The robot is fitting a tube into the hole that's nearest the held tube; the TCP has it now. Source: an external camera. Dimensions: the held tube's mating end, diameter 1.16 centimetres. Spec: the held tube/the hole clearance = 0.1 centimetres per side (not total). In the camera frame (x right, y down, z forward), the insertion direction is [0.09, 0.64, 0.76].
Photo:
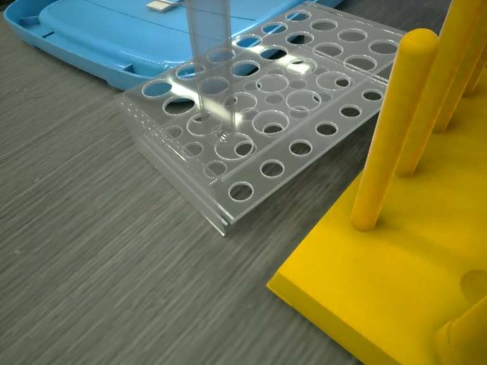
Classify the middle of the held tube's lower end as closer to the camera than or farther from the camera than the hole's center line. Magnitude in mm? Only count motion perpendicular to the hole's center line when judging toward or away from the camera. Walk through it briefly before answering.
Leading end at (220, 143), hole at (233, 145)
Gap along the axis ≈ 1.0 mm
Pushed straight in, it lands at (221, 145)
Its miss has a component of 2.2 px farther from the camera
Scale that way ≈ 1.83 px/mm
Offset = 2.2 / 1.83 = 1.2 mm
So: farther, 1.2 mm

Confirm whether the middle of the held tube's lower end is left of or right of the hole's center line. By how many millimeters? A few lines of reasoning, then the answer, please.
Leading end at (220, 143), hole at (233, 145)
Gap along the axis ≈ 1.0 mm
Pushed straight in, it lands at (221, 145)
Its miss has a component of 12.5 px left
Scale that way ≈ 2.68 px/mm
Offset = 12.5 / 2.68 = 4.7 mm
So: left, 4.7 mm

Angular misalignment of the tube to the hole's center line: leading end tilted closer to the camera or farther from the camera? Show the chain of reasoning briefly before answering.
If it were straight, the tube would be seen about 48° from end-on
It's seen about 50° from end-on
Its rear end leans 50 - 48 = 2° farther from the camera, so its leading end points closer to the camera
So: closer

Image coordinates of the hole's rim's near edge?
(236, 158)

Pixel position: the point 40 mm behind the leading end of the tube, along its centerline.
(210, 33)

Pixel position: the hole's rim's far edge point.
(231, 133)

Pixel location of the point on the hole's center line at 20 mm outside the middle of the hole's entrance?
(226, 100)

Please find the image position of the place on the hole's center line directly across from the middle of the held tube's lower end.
(233, 143)
